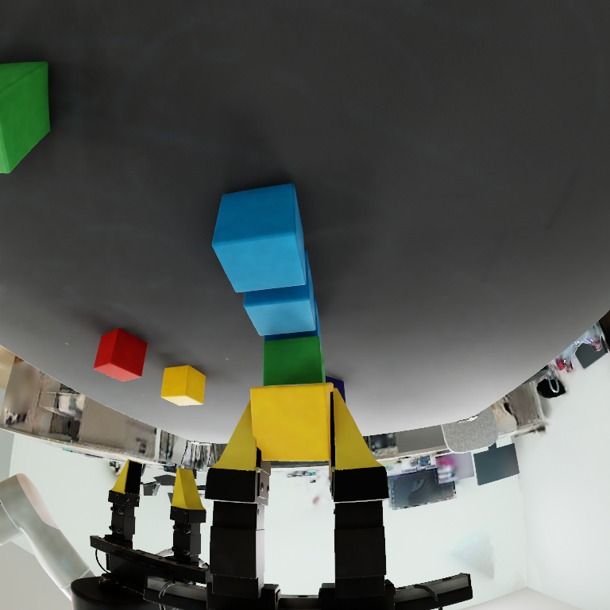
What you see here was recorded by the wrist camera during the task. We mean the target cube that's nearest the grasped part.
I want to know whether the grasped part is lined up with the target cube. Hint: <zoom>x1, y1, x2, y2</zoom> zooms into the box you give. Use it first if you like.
<zoom>180, 280, 460, 560</zoom>
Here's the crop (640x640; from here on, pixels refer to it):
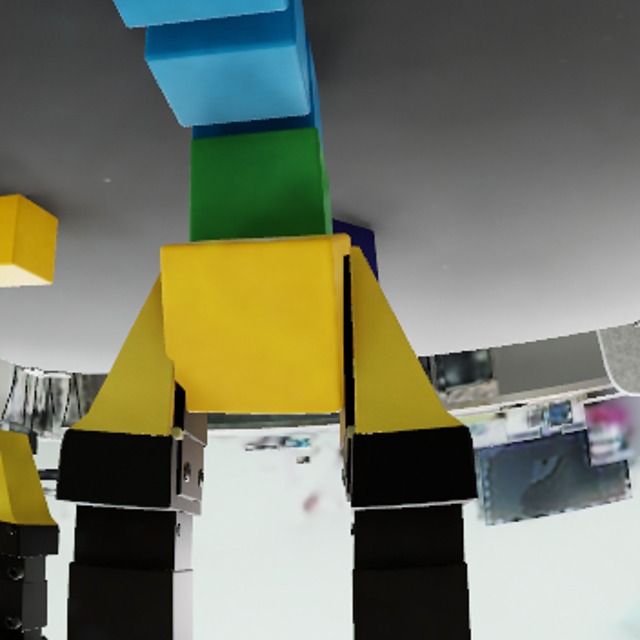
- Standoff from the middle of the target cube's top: 32.7 mm
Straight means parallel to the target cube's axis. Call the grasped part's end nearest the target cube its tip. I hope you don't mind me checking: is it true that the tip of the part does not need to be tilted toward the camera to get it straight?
Yes
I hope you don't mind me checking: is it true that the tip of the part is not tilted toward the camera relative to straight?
No
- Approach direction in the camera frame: [-0.05, -0.84, 0.54]
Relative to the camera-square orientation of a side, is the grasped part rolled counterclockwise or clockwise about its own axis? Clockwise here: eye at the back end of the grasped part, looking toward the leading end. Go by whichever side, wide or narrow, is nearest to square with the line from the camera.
Counterclockwise
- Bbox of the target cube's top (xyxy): [141, 41, 312, 129]
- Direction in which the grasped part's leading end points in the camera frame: [-0.06, -0.97, 0.23]
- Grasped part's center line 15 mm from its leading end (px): (266, 318)
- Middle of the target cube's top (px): (232, 89)
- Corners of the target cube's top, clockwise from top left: (141, 58), (297, 41), (312, 116), (180, 129)
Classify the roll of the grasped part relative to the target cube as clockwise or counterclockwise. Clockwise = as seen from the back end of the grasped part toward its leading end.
Counterclockwise
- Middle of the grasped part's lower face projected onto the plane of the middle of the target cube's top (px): (257, 88)
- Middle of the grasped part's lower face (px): (262, 239)
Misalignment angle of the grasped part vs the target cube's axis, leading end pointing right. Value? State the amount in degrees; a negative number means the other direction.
-1
